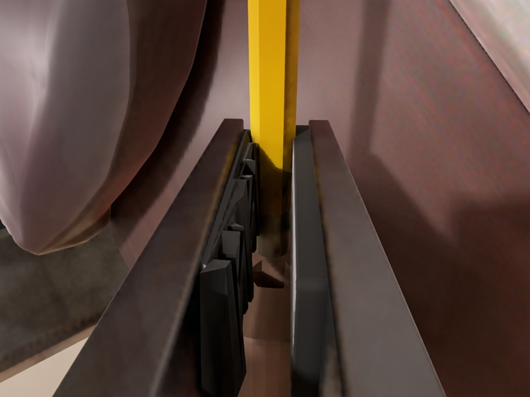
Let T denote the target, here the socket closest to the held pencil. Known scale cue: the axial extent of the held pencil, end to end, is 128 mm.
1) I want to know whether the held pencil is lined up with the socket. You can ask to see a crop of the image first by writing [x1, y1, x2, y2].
[130, 70, 370, 310]
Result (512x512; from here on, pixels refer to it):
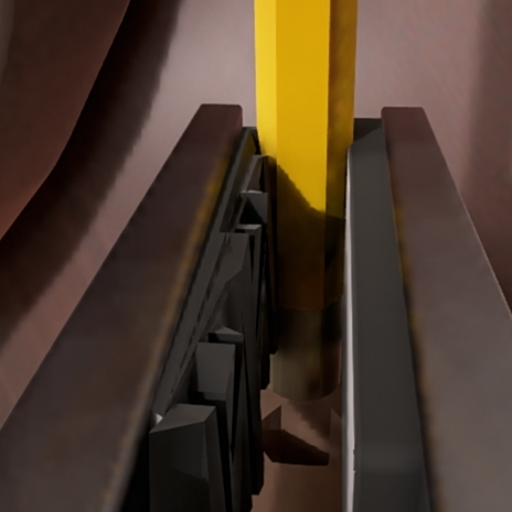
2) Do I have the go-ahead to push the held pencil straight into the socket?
Yes. It's lined up and straight, so guide it straight in.
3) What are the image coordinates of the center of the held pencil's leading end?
(302, 378)
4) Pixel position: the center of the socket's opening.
(302, 433)
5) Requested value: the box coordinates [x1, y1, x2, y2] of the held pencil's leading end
[266, 357, 339, 400]
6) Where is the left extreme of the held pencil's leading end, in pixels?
(265, 377)
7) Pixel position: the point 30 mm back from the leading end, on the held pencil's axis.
(305, 73)
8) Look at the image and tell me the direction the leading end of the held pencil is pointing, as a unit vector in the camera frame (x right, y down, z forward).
[0.00, 0.87, 0.49]
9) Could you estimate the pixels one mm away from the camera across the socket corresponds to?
6.3
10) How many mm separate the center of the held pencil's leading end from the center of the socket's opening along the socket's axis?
6.8 mm
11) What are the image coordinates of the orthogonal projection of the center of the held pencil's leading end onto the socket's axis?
(304, 378)
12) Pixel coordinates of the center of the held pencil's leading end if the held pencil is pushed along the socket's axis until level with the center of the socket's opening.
(301, 434)
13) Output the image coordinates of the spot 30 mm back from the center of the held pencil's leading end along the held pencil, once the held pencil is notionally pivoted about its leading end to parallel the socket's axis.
(310, 73)
